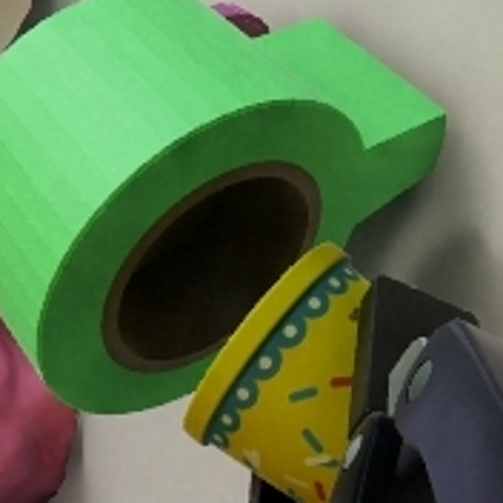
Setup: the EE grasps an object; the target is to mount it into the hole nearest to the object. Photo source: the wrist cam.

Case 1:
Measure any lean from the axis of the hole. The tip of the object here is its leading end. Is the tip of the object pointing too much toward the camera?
Yes

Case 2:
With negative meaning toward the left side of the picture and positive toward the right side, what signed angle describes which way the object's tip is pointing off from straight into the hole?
-9.4°

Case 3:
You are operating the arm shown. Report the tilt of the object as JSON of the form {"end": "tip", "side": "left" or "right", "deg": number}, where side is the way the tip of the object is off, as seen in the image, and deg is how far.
{"end": "tip", "side": "left", "deg": 9.4}

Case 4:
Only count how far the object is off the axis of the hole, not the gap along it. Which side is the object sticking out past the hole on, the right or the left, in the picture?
left

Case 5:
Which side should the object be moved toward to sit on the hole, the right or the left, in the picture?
right
